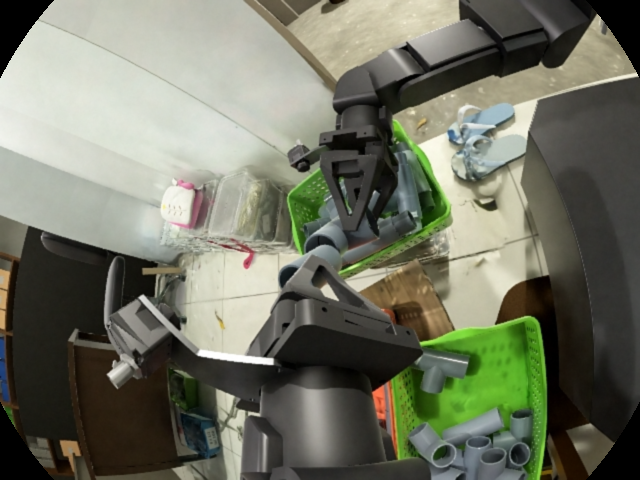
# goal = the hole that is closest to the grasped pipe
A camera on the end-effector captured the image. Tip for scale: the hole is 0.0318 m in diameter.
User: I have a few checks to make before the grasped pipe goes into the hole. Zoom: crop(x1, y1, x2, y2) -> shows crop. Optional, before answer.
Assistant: crop(280, 200, 380, 300)
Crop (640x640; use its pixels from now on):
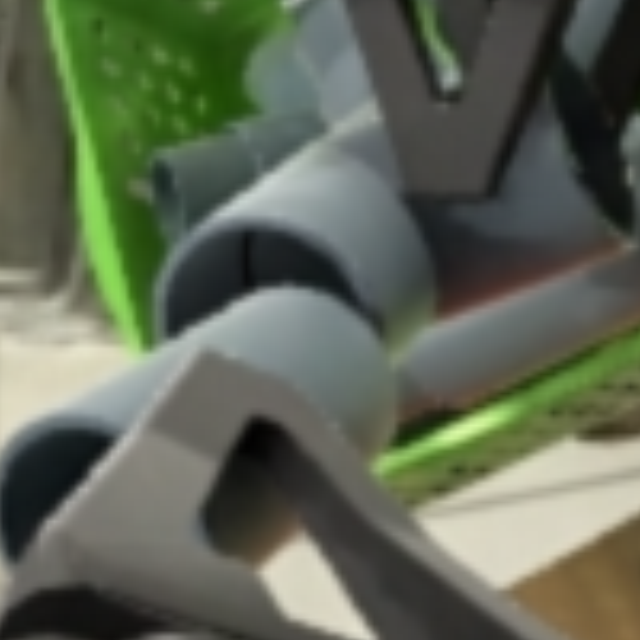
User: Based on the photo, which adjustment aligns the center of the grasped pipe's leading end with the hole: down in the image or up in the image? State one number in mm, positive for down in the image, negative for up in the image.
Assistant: -2.8
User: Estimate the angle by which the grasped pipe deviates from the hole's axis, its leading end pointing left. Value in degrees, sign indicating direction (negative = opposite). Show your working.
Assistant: Leading end at (300, 389)
10 mm back along its center line: (270, 411)
If it were straight, that would be at (276, 416)
The difference has a component of 6.6 px left
At about 6.85 px/mm, that's 6.6 / 6.85 = 1.0 mm
Its tail end leans asin(1.0 / 10) = 6° that way, so its leading end points right
Answer: -6
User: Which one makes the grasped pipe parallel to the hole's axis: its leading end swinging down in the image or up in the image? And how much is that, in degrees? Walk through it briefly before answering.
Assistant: Leading end at (300, 389)
10 mm back along its center line: (270, 411)
If it were straight, that would be at (276, 416)
The difference has a component of 3.7 px up in the image
At about 6.56 px/mm, that's 3.7 / 6.56 = 0.6 mm
Its tail end leans asin(0.6 / 10) = 3° that way, so its leading end points down in the image
Answer: 3° up
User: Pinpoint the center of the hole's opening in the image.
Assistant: (265, 331)
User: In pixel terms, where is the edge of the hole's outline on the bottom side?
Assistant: (265, 429)
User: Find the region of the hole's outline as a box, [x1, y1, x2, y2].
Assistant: [166, 228, 368, 430]
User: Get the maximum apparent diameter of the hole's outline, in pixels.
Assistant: 215
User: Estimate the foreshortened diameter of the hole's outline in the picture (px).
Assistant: 186
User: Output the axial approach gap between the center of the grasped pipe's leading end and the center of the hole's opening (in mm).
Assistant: 12.8
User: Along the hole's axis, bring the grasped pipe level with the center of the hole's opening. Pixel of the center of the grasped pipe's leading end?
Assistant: (328, 357)
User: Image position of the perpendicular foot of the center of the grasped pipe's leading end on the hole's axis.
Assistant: (234, 361)
